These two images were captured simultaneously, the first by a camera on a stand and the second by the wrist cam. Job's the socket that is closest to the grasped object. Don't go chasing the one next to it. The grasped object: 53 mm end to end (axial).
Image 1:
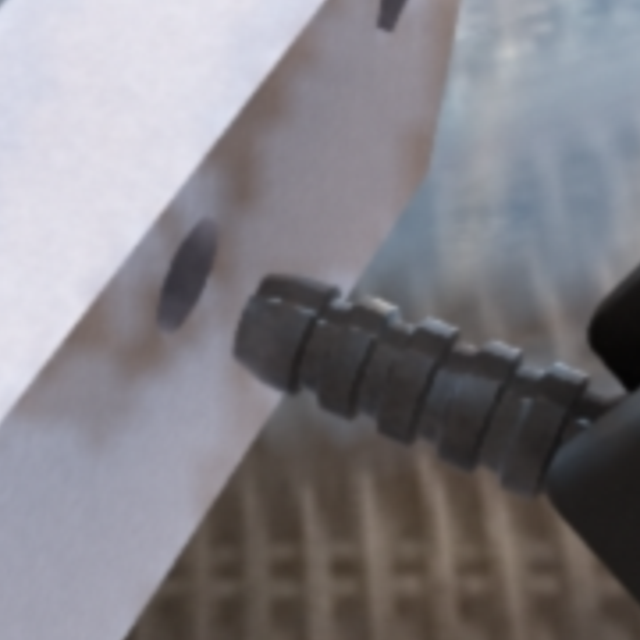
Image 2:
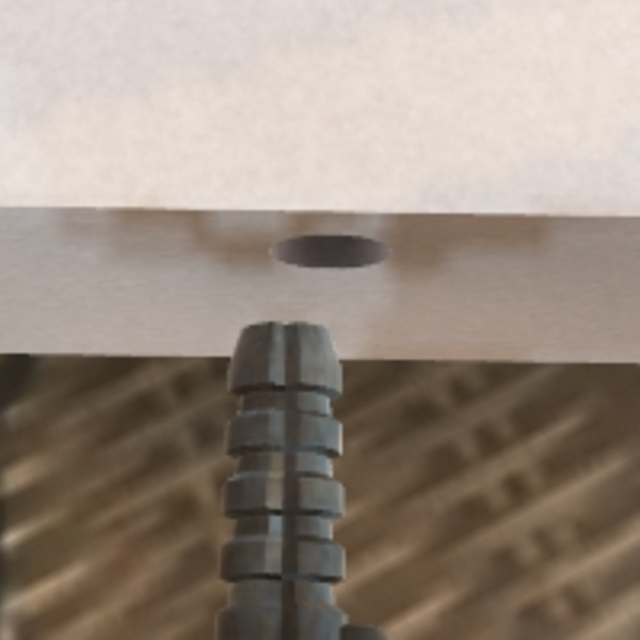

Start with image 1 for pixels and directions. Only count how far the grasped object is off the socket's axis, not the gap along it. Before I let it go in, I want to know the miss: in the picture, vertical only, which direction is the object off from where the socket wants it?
Down
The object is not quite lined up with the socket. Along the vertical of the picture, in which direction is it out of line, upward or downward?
Downward
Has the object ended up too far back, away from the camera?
No
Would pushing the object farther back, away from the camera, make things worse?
No
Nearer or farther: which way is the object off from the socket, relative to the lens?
Nearer
